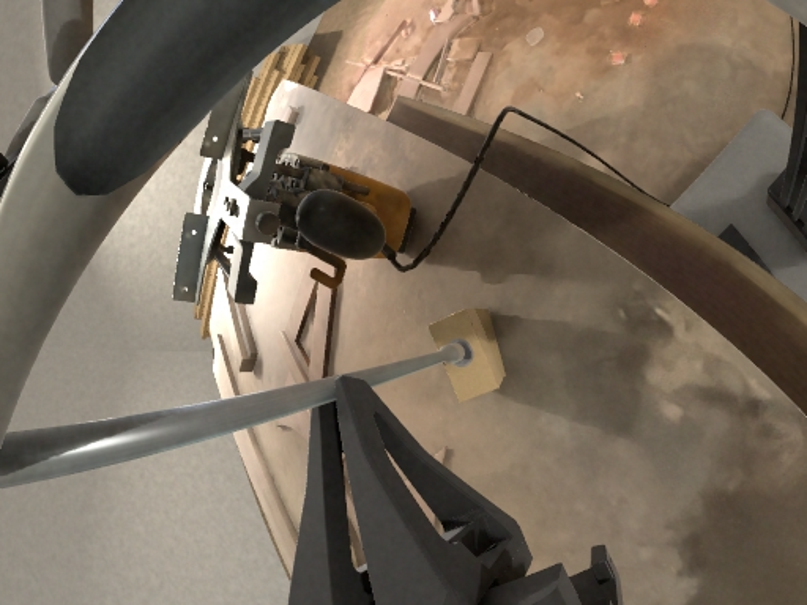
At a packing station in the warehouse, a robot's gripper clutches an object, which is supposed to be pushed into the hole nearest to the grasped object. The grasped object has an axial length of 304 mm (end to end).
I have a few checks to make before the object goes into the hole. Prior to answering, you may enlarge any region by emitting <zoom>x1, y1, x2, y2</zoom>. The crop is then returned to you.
<zoom>380, 290, 540, 450</zoom>
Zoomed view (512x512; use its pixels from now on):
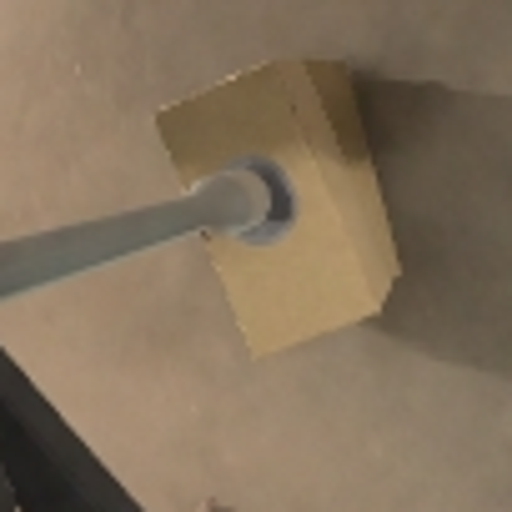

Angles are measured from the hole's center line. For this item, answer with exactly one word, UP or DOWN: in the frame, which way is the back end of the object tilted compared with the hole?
UP

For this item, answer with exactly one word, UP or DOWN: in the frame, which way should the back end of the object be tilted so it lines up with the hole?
DOWN

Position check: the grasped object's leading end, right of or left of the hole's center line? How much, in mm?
right, 0.7 mm

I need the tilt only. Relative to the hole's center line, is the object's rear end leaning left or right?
left

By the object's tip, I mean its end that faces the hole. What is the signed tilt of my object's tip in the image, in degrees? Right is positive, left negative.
1.8°

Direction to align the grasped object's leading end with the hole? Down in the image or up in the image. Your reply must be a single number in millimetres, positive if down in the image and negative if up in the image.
2.8

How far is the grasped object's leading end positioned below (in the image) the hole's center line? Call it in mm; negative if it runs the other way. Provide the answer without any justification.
-2.8

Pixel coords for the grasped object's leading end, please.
(244, 198)

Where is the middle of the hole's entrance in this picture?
(255, 200)

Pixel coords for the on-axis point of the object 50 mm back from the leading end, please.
(193, 207)

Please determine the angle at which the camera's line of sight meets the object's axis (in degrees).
12.8°

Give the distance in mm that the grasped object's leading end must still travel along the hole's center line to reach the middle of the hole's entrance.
Unclear from nearly end-on: roughly 7 to 41 mm. A look from the side would settle it.

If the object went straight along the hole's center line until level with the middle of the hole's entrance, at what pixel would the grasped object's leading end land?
(258, 190)

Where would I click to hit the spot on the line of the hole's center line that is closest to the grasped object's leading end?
(241, 209)
